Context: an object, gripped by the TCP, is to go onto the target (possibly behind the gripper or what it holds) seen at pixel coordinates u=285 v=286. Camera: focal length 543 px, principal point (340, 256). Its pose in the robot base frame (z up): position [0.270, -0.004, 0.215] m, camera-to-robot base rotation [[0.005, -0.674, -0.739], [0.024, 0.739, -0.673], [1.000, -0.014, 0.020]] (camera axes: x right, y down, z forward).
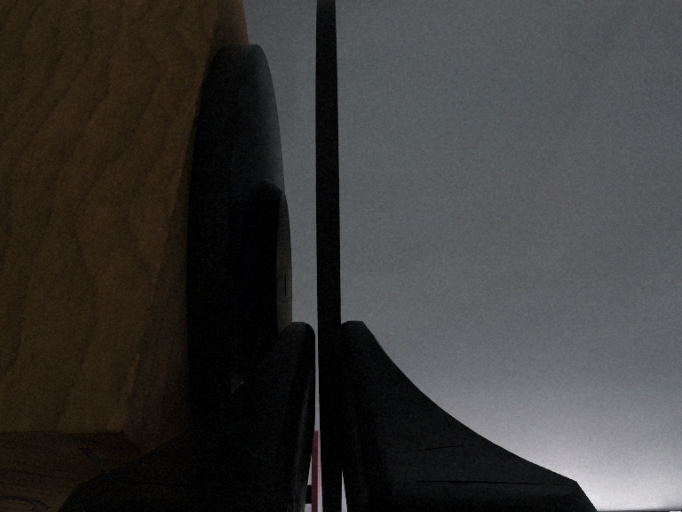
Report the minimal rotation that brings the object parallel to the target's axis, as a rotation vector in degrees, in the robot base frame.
[0, 0, 0]
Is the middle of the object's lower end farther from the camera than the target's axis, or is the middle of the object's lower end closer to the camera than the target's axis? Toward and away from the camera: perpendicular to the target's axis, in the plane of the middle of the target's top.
closer
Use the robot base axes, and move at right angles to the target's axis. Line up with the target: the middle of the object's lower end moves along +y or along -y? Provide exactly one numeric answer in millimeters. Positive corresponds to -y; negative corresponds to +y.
2.7
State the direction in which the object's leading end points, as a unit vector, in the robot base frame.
[0.00, 0.00, -1.00]
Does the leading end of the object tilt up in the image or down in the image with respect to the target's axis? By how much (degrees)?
0°
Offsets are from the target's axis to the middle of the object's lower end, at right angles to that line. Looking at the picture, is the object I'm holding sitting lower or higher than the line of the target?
higher
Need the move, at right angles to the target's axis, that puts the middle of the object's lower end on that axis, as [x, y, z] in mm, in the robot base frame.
[-16.1, -2.7, 0.0]
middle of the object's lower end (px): (323, 259)
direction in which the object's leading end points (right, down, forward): [-1.00, 0.01, -0.02]
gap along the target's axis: 12.9 mm
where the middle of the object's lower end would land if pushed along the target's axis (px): (281, 259)
